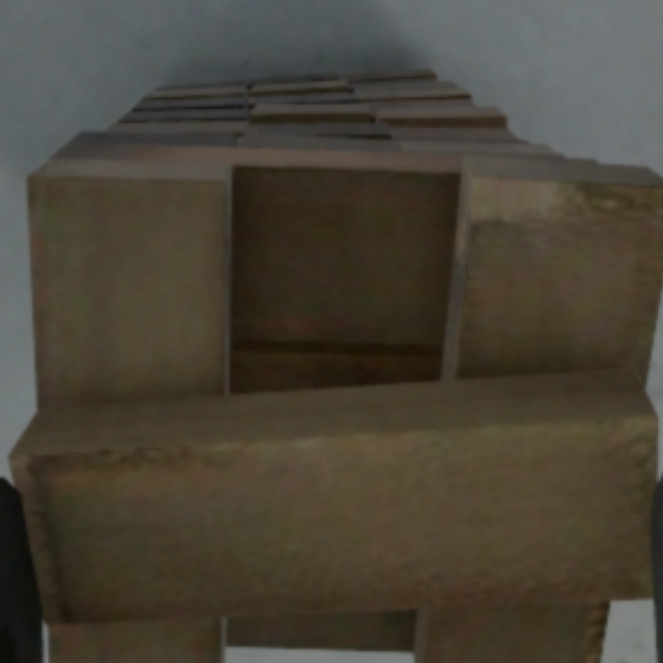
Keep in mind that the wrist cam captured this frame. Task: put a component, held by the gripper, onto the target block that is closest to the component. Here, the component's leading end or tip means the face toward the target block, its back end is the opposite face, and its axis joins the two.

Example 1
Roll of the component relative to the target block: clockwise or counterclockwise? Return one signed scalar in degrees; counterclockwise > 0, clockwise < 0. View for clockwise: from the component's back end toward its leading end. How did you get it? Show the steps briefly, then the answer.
Across its leading end, its midline runs from [54, 489] to [636, 455]
Matched to the target block, that would run from [50, 455] to [633, 491]
So it's rolled about 8° counterclockwise
Answer: 8
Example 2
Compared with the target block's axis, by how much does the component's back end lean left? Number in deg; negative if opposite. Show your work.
Leading end at [336, 473]
10 mm back along its center line: [332, 515]
If it were straight, that would be at [339, 511]
The difference has a component of 7.5 px left
At about 9.06 px/mm, that's 7.5 / 9.06 = 0.8 mm
Its back end leans asin(0.8 / 10) = 5° that way, so its leading end points right
Answer: 5
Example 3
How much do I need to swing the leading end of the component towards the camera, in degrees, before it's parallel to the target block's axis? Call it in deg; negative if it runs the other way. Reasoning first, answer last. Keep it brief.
Leading end at [336, 473]
10 mm back along its center line: [332, 515]
If it were straight, that would be at [339, 511]
The difference has a component of 3.4 px away from the camera
At about 8.12 px/mm, that's 3.4 / 8.12 = 0.4 mm
Its back end leans asin(0.4 / 10) = 2° that way, so its leading end points towards the camera
Answer: -2
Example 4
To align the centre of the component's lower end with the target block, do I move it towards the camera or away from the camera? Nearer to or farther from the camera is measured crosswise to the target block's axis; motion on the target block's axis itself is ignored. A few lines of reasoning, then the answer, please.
Leading end at [336, 473], target block at [331, 433]
Gap along the axis ≈ 15.5 mm
Pushed straight on, it lands at [332, 422]
Its miss has a component of 10.6 px towards the camera
Scale that way ≈ 7.04 px/mm
Offset = 10.6 / 7.04 = 1.5 mm
Answer: Away
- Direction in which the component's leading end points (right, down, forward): [0.09, -0.38, 0.92]
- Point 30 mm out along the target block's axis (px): [339, 543]
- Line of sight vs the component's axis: 28 degrees
